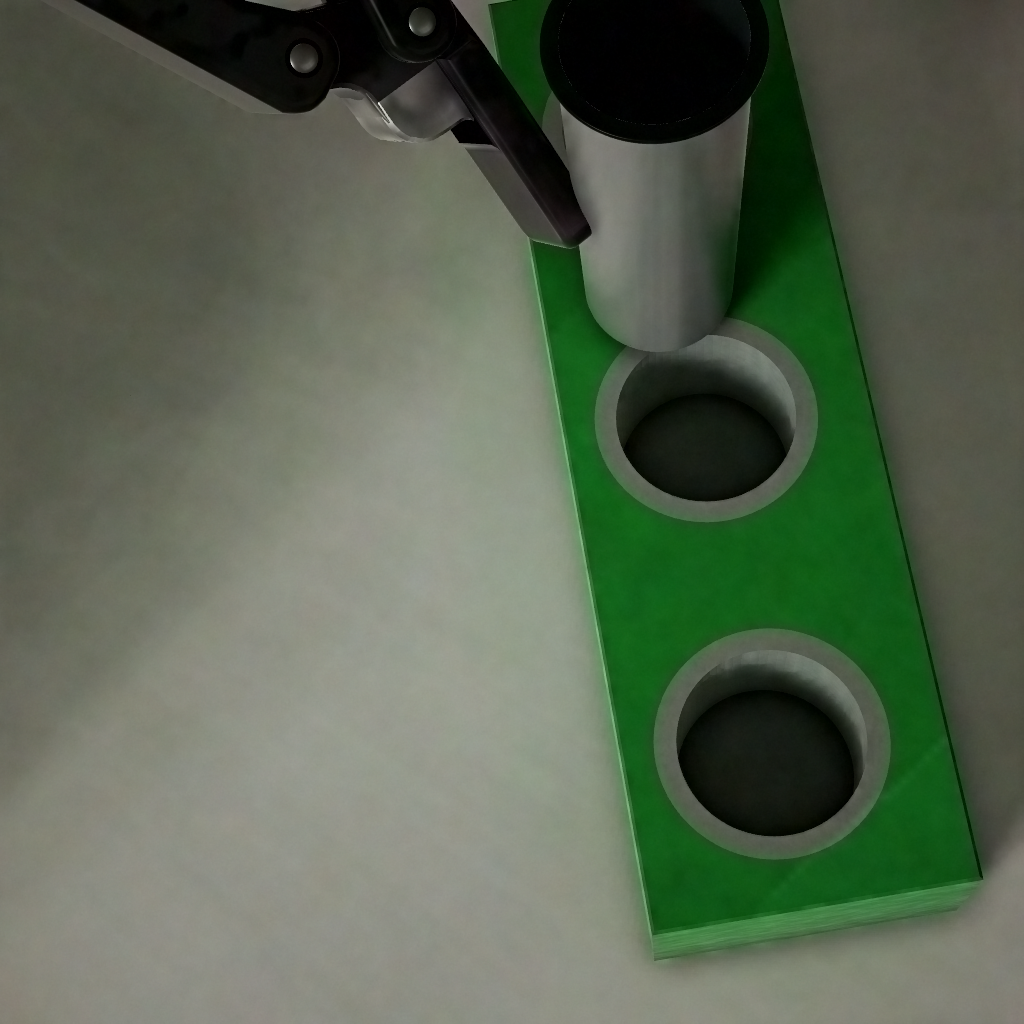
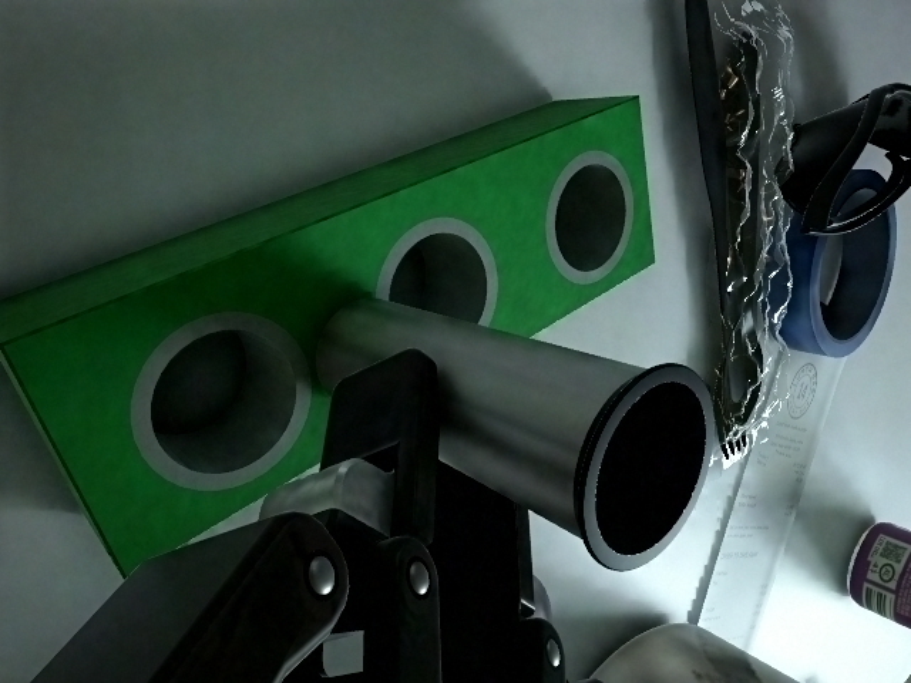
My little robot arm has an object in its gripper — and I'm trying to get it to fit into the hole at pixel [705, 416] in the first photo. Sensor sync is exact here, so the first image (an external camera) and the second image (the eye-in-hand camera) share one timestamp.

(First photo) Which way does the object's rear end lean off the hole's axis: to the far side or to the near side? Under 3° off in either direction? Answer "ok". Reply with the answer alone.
ok
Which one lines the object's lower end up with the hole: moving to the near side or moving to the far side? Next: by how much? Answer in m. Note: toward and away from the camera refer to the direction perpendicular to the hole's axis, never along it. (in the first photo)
Near side, 0.0249 m
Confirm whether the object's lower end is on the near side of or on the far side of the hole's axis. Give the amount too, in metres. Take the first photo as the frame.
Far side, 0.0249 m
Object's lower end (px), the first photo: (658, 285)
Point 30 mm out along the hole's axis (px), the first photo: (708, 348)
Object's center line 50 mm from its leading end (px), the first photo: (655, 149)
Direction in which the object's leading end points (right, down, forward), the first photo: [0.08, 0.32, 0.94]
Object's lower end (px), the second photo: (364, 352)
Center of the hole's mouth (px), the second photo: (440, 295)
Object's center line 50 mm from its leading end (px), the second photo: (509, 411)
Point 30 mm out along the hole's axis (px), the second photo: (522, 316)
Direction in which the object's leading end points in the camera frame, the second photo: [-0.63, -0.20, 0.75]
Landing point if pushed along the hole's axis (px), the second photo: (361, 351)
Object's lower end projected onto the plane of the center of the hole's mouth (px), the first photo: (658, 289)
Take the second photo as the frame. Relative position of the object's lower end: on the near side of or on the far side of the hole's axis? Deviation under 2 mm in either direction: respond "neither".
Near side
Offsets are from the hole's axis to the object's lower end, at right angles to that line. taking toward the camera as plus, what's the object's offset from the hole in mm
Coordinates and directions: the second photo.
+18.0 mm
